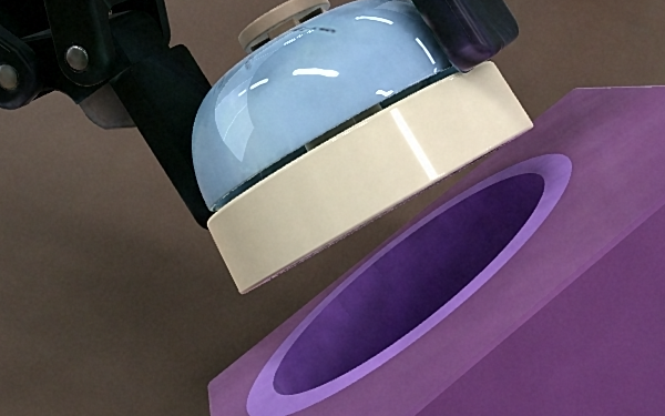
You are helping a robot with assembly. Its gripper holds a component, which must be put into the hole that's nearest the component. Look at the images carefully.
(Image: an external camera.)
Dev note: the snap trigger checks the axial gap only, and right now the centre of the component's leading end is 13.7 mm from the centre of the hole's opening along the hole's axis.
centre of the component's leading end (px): (390, 209)
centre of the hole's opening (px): (408, 277)
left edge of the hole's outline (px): (272, 385)
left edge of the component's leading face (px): (242, 294)
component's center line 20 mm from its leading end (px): (341, 122)
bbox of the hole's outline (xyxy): [273, 173, 544, 394]
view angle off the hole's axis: 77.1°
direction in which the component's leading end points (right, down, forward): [0.50, 0.86, -0.09]
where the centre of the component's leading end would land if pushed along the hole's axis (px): (430, 263)
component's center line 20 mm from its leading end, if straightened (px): (329, 130)

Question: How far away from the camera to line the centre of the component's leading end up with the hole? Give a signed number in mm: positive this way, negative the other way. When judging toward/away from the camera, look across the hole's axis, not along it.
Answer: 2.3

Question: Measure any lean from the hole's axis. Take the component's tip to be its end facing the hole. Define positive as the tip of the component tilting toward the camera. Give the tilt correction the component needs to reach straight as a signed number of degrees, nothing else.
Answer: -10.3

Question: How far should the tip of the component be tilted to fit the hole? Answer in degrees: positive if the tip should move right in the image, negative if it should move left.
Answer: +8.1°

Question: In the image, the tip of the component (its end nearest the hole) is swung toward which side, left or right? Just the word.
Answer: left
